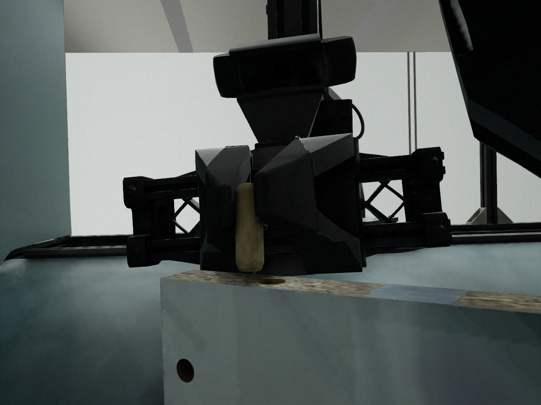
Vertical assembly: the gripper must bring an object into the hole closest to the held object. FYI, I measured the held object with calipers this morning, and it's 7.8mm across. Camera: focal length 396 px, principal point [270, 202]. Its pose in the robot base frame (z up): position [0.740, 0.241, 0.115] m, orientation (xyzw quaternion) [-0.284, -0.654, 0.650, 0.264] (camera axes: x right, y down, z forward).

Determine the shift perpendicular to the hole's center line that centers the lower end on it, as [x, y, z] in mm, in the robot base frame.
[-6.1, 2.0, 0.0]
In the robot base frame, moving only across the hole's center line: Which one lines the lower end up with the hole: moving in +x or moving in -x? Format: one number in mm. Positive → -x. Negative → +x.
6
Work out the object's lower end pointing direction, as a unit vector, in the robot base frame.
[0.24, 0.25, -0.94]
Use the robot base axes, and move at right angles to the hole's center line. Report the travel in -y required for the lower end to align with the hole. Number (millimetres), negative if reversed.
-2
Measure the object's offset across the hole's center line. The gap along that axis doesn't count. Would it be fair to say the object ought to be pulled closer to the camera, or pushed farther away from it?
pushed
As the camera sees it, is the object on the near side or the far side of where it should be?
the near side
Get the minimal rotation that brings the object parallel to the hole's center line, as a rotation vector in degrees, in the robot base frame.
[-15, 14, 0]
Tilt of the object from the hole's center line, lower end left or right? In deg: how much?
0 deg
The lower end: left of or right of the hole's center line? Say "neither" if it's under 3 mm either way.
left
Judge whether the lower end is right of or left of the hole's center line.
left
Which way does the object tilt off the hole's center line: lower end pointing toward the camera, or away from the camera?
toward
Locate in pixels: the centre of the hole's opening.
[271, 281]
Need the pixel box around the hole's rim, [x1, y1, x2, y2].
[256, 278, 286, 285]
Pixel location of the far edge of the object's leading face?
[250, 272]
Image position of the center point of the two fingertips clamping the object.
[245, 188]
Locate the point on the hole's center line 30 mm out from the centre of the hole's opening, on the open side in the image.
[268, 174]
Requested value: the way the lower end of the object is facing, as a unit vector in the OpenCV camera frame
[0.04, 0.94, -0.33]
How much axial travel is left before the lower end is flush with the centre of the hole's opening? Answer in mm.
4 mm
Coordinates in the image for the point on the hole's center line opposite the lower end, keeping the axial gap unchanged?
[271, 268]
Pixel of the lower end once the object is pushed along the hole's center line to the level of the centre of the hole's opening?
[250, 284]
